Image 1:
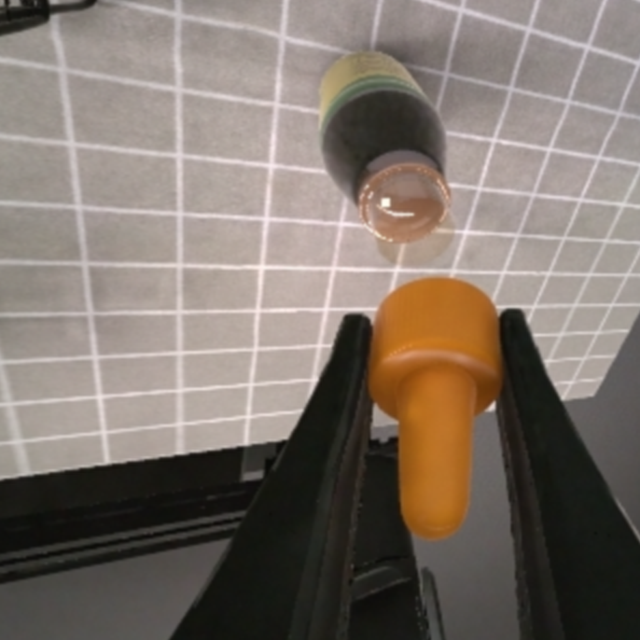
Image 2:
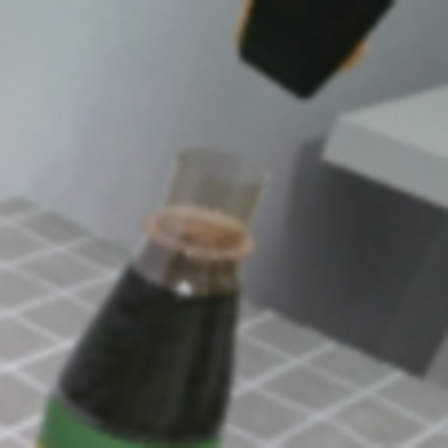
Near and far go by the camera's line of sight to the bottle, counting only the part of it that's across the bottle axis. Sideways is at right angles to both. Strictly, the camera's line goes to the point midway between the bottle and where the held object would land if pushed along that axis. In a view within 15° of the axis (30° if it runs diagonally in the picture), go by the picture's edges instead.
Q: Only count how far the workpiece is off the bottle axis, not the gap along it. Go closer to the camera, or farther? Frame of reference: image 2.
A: Farther.
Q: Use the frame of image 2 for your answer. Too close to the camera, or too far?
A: Too close.
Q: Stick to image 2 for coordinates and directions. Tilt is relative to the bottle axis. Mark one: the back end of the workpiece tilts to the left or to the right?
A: left
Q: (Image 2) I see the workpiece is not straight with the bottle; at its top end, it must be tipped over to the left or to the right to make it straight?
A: It must be tipped to the right.
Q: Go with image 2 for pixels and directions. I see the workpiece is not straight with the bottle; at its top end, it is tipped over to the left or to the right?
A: It is tipped to the left.
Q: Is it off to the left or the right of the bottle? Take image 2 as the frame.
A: right
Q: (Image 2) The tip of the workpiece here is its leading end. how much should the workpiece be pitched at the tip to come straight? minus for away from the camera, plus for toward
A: +14°
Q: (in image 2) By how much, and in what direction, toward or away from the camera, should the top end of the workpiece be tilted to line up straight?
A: 14° away from the camera
